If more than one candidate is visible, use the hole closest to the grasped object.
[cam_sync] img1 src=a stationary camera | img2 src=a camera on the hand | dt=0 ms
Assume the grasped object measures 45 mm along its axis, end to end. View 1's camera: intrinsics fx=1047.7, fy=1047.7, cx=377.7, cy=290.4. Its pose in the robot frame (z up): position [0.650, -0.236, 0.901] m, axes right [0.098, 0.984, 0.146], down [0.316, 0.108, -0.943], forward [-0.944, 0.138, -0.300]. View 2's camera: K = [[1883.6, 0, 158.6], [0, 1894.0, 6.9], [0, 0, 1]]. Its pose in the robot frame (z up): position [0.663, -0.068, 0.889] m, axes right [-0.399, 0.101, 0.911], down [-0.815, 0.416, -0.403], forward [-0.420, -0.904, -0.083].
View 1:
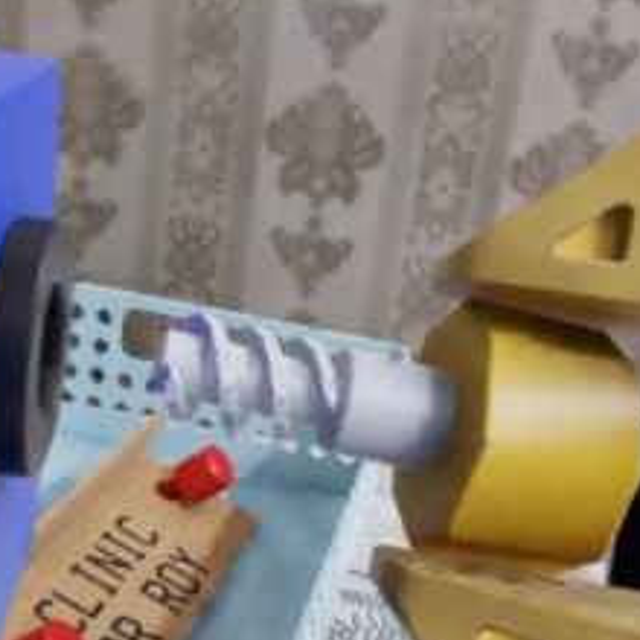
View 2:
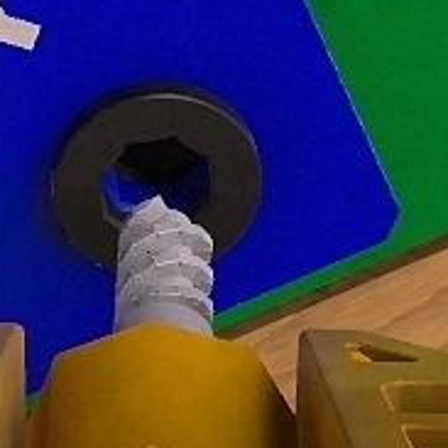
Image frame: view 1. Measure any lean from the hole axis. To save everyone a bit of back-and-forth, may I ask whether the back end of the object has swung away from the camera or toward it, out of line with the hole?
Away
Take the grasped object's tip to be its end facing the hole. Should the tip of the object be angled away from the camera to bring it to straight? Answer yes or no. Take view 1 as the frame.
yes
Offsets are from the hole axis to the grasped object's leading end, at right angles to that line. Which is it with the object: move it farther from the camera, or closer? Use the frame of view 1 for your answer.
Move it farther from the camera, 1 mm.
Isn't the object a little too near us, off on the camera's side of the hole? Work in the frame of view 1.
Yes
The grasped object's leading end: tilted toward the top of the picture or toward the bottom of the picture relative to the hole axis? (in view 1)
up
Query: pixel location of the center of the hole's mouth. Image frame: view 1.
(52, 347)
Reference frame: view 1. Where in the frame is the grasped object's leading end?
(157, 359)
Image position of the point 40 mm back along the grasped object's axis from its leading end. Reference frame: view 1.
(541, 444)
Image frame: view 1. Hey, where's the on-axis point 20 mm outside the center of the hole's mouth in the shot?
(267, 367)
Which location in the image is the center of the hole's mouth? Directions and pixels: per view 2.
(158, 189)
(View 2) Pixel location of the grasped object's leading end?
(165, 228)
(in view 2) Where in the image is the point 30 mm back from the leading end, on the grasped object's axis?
(160, 431)
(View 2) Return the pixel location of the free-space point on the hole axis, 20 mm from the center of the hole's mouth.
(178, 288)
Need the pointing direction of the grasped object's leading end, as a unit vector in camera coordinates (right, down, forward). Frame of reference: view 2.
[0.02, -0.54, 0.84]
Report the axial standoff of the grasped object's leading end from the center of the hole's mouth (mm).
10 mm
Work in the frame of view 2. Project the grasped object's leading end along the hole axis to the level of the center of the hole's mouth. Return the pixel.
(156, 183)
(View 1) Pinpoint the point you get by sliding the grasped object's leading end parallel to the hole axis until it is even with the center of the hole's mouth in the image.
(50, 349)
